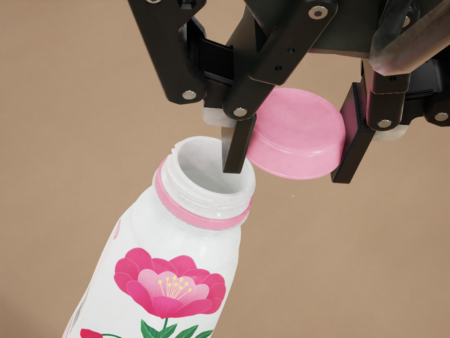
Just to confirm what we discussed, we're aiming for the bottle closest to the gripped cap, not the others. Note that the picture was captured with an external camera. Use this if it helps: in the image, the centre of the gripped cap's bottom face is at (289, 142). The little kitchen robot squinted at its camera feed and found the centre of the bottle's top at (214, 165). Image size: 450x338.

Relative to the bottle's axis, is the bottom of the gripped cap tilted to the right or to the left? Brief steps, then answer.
Bottom at (289, 142)
10 mm back along its center line: (295, 122)
If it were straight, that would be at (299, 123)
The difference has a component of 4.7 px to the left
At about 2.68 px/mm, that's 4.7 / 2.68 = 1.8 mm
Its top leans asin(1.8 / 10) = 10° that way, so its bottom points to the right
Final answer: Right

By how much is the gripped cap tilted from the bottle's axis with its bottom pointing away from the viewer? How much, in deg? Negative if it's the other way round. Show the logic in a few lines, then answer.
If it were straight, the gripped cap would be seen about 54° from end-on
It's seen about 51° from end-on
Its top leans 54 - 51 = 3° toward the viewer, so its bottom points away from the viewer
Final answer: 3
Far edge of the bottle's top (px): (227, 141)
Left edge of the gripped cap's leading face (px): (239, 125)
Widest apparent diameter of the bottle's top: 87 px
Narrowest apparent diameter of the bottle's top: 55 px
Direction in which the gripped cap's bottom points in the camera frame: [-0.15, 0.73, 0.66]
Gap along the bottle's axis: 26.3 mm
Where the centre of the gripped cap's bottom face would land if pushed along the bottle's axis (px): (265, 190)
